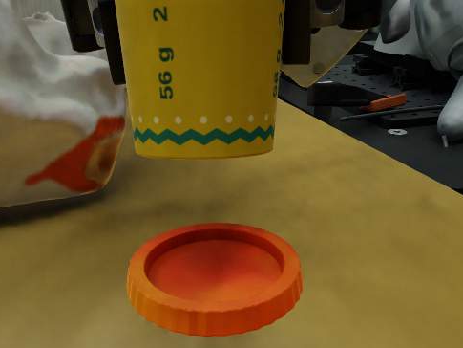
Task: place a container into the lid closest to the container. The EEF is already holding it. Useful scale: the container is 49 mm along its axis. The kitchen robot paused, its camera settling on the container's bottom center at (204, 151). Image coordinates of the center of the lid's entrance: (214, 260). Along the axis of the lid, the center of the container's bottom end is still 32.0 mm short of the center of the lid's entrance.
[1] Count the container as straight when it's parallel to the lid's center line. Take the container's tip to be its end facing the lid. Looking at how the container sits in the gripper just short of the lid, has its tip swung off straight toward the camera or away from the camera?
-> Its tip has swung 12° toward the camera.
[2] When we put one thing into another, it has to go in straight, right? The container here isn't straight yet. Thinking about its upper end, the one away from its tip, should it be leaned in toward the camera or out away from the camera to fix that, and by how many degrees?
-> In toward the camera, 12 degrees.
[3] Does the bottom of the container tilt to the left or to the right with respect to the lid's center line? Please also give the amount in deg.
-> Left, 1°
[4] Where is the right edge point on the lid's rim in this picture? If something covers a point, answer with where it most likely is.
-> (283, 257)
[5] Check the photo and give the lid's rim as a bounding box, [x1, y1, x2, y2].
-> [146, 228, 283, 300]
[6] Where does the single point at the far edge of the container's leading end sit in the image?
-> (204, 144)
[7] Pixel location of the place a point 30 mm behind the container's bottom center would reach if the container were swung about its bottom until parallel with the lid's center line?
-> (199, 24)
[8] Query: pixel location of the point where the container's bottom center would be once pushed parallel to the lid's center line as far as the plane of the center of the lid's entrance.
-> (208, 260)
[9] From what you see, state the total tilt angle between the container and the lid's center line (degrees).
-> 12°
